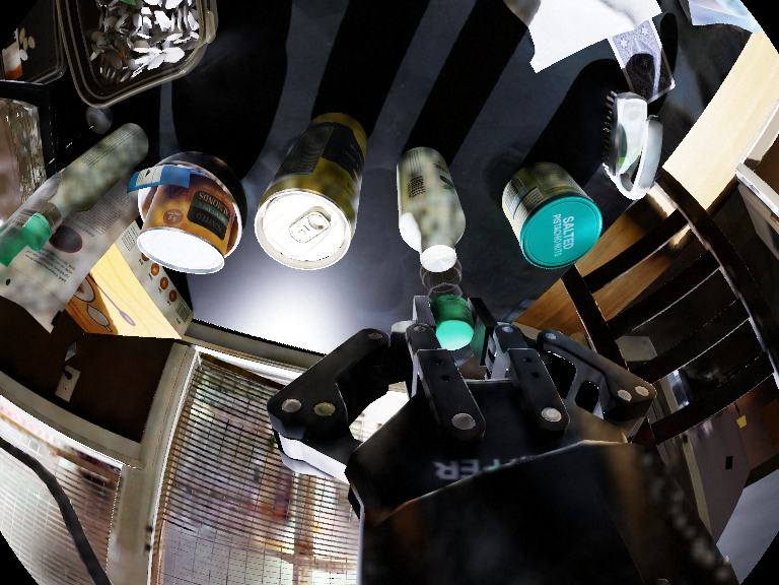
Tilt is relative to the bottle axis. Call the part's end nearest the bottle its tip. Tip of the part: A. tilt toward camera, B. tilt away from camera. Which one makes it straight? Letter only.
A
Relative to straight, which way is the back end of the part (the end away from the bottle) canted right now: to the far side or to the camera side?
Camera side
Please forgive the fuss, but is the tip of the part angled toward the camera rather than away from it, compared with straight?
No
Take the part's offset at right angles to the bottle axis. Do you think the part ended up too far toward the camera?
No
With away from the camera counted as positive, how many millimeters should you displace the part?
-2.5 mm
